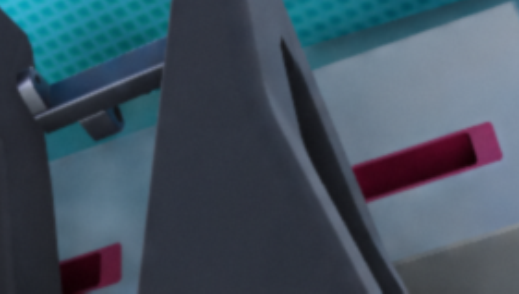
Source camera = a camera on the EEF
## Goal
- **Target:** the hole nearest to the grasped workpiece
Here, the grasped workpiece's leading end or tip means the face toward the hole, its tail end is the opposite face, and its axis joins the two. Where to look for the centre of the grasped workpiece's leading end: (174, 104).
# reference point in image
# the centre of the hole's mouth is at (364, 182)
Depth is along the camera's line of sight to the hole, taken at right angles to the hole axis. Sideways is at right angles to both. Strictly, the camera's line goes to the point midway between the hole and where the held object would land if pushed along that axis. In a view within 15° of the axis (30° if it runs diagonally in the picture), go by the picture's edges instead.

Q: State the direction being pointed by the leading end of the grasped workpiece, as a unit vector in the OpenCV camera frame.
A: [0.41, 0.71, 0.57]

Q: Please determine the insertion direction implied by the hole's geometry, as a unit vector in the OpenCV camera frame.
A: [0.40, 0.71, 0.58]

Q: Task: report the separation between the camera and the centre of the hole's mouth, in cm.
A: 13.8 cm

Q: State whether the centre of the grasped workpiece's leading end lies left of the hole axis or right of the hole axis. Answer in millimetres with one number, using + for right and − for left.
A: -14.0

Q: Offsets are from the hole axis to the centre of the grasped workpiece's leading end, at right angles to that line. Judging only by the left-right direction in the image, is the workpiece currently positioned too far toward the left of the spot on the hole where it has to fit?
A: Yes

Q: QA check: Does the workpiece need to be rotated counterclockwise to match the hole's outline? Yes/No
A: No

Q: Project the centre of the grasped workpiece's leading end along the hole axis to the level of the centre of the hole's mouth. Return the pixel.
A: (247, 210)

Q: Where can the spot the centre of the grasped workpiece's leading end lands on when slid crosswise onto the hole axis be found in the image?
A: (301, 70)

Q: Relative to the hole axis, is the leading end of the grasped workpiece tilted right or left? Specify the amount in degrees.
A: Right, 1 degree

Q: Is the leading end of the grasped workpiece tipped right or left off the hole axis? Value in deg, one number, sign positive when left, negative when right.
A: -1

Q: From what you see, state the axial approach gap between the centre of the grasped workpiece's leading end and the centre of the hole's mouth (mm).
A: 21.8 mm

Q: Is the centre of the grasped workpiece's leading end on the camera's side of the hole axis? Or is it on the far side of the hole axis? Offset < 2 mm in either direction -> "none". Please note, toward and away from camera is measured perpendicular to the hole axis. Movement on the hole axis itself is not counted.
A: Far side

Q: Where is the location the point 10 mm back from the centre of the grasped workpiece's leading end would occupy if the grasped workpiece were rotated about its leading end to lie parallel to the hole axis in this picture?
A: (135, 48)
